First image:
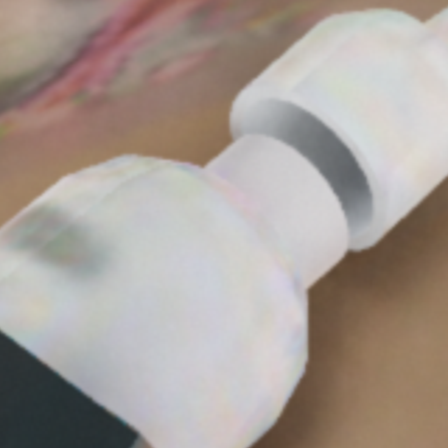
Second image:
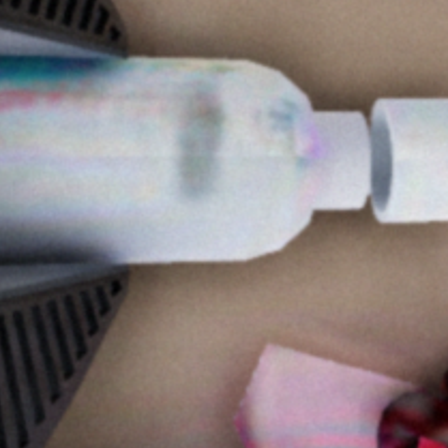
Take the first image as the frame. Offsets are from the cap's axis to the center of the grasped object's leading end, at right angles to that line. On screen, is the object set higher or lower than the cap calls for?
lower

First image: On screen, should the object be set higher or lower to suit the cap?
higher

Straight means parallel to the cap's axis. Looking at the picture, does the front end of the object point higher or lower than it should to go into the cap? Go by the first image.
lower

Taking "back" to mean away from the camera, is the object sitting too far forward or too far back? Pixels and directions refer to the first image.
too far back

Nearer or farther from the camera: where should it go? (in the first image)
nearer
